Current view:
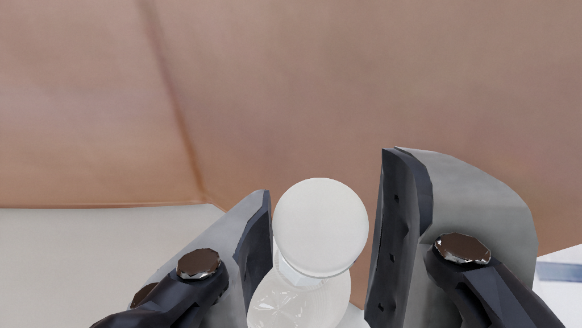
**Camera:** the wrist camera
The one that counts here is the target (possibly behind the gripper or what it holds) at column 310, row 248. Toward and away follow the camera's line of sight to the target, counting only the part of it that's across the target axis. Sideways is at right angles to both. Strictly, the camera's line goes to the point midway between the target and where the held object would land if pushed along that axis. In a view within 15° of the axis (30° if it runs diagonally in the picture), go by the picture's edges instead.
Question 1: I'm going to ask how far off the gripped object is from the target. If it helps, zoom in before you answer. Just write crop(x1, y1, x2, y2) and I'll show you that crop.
crop(260, 168, 420, 328)
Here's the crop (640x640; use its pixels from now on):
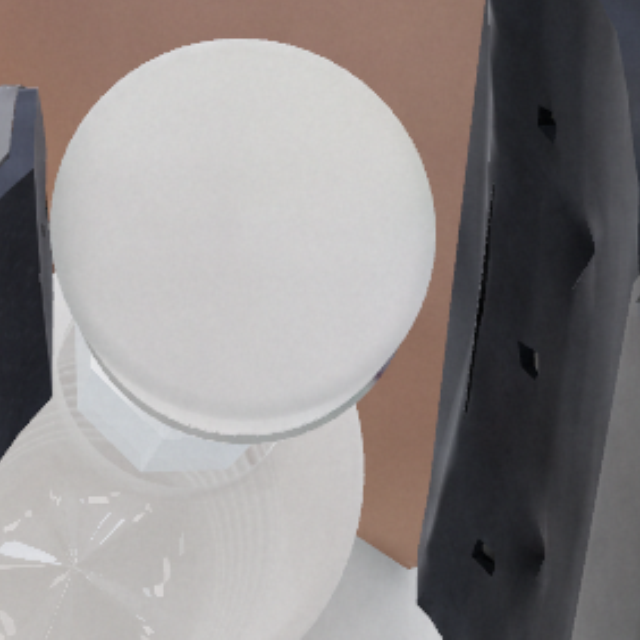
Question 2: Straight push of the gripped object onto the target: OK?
No. Swing the gripped object's top 6° right and 13° to the far side, pivoting on its bottom. Then guide it straight on.
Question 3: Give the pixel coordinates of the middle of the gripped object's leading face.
(239, 261)
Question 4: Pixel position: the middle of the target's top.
(201, 320)
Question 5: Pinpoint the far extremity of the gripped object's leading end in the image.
(318, 117)
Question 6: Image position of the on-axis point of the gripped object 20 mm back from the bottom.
(237, 212)
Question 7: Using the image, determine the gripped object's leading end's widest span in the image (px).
349 px
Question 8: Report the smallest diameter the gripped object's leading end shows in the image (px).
340 px
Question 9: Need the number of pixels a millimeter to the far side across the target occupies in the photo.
8.9
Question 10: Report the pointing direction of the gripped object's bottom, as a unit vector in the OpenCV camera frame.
[0.09, 0.41, 0.91]
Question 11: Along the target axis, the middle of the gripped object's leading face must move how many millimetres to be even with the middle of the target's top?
19 mm
